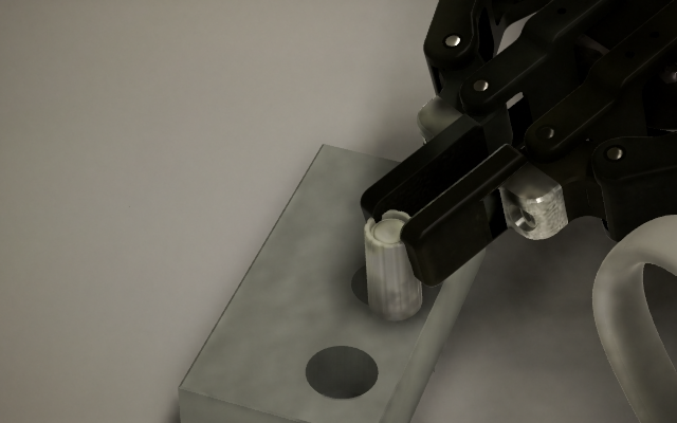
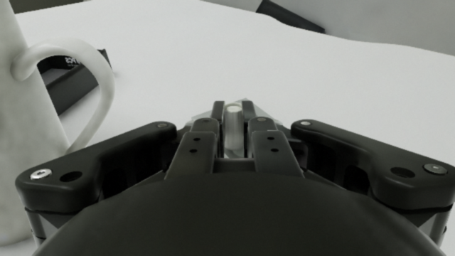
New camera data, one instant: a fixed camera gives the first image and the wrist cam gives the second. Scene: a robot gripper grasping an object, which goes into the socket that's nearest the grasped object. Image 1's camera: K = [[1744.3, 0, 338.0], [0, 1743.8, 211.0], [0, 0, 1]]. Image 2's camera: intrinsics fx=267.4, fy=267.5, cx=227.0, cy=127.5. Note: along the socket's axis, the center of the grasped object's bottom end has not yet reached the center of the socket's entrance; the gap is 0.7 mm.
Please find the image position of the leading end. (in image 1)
[395, 301]

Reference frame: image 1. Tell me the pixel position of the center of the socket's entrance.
[385, 284]

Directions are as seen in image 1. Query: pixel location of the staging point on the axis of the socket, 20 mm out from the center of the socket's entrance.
[387, 228]

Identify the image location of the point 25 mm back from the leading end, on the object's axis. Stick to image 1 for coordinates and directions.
[390, 235]

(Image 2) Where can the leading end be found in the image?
[234, 144]

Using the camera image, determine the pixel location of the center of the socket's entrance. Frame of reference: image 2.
[245, 147]

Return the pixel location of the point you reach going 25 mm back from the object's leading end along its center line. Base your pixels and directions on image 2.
[233, 111]

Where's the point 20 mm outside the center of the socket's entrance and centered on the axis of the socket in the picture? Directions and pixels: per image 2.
[245, 123]

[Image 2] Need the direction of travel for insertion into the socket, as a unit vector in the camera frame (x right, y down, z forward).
[0.04, 0.80, 0.60]

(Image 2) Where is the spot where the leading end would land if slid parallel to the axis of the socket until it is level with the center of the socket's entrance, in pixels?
[234, 145]

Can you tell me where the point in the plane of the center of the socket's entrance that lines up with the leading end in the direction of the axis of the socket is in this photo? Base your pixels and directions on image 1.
[395, 303]

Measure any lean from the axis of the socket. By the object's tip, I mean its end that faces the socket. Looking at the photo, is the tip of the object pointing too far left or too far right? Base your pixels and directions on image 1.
It's pointing too far right.

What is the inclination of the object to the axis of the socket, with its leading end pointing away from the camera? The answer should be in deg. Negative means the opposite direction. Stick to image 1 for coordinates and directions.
+3.9

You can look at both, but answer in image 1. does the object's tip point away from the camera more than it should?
yes

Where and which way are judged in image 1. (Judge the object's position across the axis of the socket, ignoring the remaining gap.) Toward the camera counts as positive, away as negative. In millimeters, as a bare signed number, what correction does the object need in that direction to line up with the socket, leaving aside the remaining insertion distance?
-7.1

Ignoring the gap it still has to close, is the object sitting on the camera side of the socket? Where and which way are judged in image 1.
Yes

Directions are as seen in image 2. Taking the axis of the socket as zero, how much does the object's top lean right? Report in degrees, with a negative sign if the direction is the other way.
-0.4

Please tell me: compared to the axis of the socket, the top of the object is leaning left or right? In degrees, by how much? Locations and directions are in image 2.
left, 0.4°

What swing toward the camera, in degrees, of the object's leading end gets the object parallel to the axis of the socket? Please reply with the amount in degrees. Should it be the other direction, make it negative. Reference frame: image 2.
-5.7
